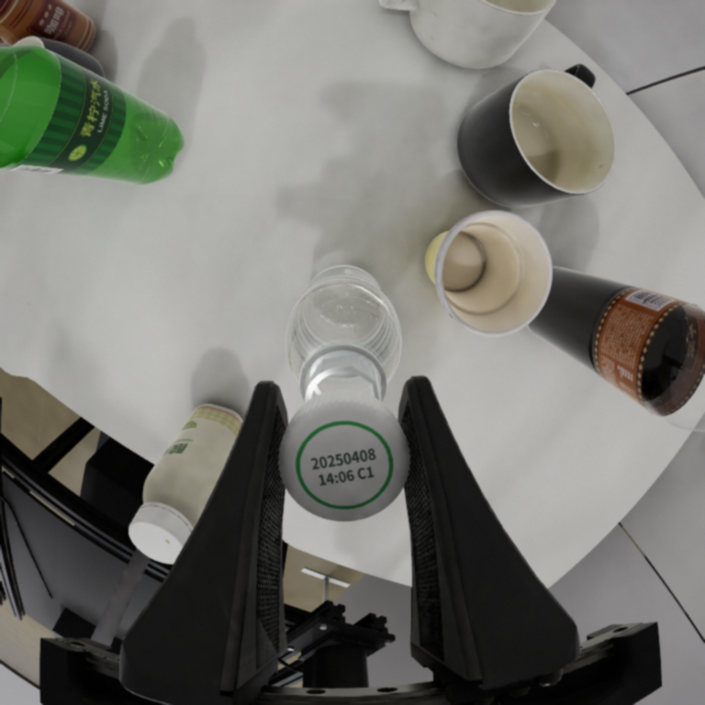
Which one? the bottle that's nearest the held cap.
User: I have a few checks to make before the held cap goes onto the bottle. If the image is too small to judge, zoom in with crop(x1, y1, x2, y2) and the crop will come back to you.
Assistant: crop(240, 330, 440, 530)
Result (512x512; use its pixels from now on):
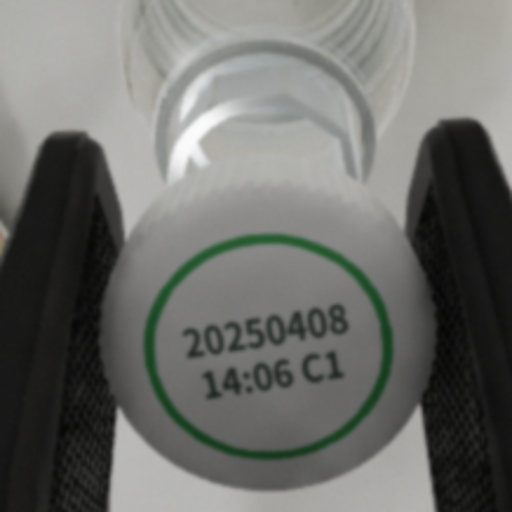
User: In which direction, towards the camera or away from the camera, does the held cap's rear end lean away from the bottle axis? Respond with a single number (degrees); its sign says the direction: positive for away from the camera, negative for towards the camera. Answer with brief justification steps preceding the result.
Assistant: If it were straight, the held cap would be seen about 34° from end-on
It's seen about 20° from end-on
Its rear end leans 34 - 20 = 14° towards the camera, so its leading end points away from the camera
Answer: -14
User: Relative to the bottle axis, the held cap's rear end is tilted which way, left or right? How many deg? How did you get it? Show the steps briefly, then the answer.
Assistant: Leading end at [267, 299]
10 mm back along its center line: [268, 335]
If it were straight, that would be at [267, 357]
The difference has a component of 0.8 px right
At about 10.74 px/mm, that's 0.8 / 10.74 = 0.1 mm
Its rear end leans asin(0.1 / 10) = 1° that way, so its leading end points left
Answer: 1 deg right
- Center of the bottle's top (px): [265, 186]
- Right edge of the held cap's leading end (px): [417, 296]
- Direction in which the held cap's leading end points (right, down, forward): [-0.03, -0.09, 1.00]
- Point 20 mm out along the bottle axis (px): [265, 267]
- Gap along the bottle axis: 27.0 mm
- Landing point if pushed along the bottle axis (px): [266, 183]
